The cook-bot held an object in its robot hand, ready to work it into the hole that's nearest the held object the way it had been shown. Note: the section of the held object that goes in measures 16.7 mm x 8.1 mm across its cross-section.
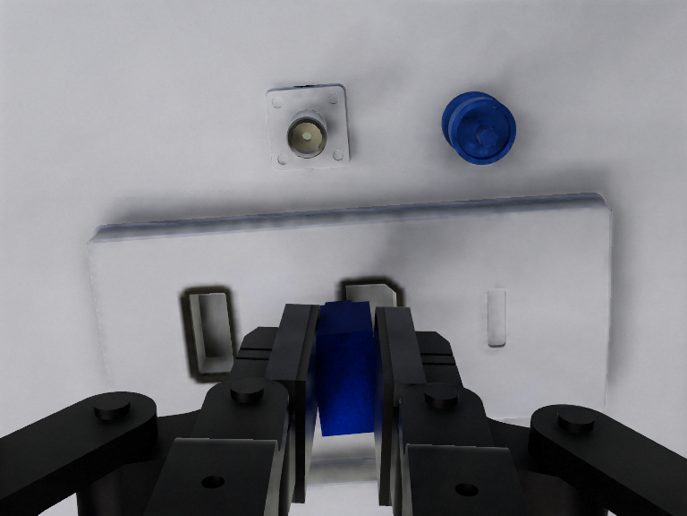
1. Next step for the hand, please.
Turn the object 3° clockwise, as seen from its tail end. Shift the object 6.1 mm to the right. Then guide it straight in.
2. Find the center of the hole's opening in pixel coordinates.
(373, 325)
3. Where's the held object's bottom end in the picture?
(346, 336)
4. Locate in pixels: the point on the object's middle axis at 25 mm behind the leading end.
(347, 383)
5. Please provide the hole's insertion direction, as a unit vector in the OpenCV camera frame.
[-0.01, -0.29, 0.96]
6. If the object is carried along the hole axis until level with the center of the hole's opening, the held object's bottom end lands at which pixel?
(346, 324)
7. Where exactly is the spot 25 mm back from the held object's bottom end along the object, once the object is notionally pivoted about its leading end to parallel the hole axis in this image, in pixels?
(348, 386)
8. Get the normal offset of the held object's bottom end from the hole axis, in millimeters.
6.1 mm
